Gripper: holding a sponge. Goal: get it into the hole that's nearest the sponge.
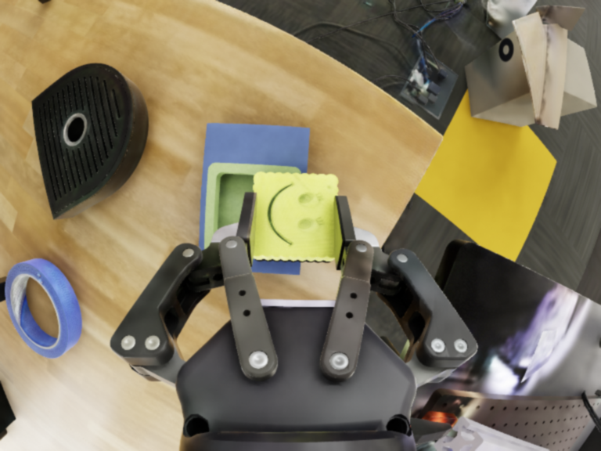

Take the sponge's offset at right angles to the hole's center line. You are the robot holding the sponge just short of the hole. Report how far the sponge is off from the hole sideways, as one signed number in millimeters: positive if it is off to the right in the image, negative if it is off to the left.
+28.5 mm

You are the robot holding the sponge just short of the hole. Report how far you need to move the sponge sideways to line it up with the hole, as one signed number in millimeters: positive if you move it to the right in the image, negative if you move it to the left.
-28.5 mm

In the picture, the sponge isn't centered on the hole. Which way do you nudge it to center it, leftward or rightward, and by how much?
Leftward, 28.5 mm

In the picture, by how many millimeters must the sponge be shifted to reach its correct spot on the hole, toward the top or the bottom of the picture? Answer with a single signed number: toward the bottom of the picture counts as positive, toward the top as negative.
-6.6 mm

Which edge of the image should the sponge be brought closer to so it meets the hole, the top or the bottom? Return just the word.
top

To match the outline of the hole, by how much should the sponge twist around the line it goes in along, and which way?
Clockwise, 2°.

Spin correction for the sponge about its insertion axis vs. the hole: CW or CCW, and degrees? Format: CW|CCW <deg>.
CW 2

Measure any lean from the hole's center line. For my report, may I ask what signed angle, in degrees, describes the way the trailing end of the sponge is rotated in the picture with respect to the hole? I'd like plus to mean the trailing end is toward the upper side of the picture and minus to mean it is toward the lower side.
+20°
